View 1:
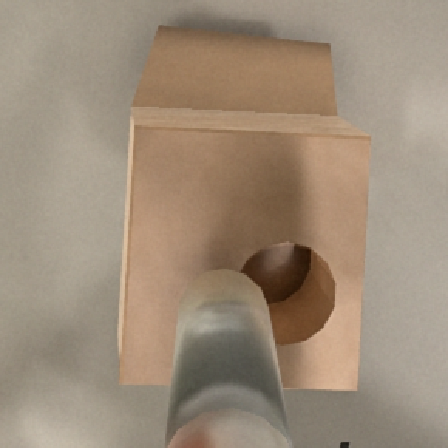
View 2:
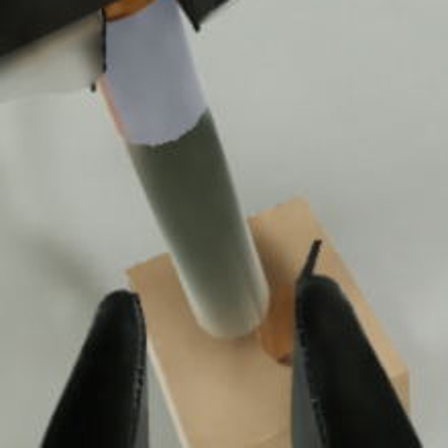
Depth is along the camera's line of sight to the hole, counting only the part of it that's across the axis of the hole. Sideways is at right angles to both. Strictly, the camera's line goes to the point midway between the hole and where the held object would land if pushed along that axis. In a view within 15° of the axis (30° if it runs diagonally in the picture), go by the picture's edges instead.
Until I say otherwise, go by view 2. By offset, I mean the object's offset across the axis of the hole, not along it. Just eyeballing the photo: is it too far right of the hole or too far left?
It's too far left.
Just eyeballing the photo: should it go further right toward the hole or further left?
It should go further right.
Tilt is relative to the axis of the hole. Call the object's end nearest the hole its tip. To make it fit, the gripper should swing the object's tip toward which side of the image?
Left
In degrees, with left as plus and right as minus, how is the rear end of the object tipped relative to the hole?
+6°
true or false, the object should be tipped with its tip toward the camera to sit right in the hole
true
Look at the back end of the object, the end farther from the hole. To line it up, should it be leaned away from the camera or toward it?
Away
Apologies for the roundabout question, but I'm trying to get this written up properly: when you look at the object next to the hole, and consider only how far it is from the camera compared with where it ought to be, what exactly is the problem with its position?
It's too close to the camera
